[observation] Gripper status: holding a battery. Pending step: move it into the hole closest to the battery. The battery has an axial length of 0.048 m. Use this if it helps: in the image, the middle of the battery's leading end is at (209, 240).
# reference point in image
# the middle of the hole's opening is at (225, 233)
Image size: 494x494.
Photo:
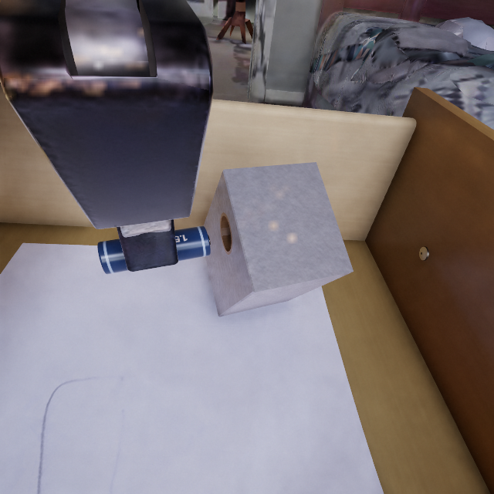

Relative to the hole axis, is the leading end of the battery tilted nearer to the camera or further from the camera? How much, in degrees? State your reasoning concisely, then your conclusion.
If it were straight, the battery would be seen about 78° from end-on
It's seen about 82° from end-on
Its back end leans 82 - 78 = 4° further from the camera, so its leading end points nearer to the camera
=> Nearer, 4°

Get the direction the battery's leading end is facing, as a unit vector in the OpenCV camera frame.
[0.95, -0.18, 0.25]

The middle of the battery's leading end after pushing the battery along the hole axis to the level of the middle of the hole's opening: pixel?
(226, 238)

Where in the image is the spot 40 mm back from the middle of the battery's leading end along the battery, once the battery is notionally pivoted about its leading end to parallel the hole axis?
(120, 254)
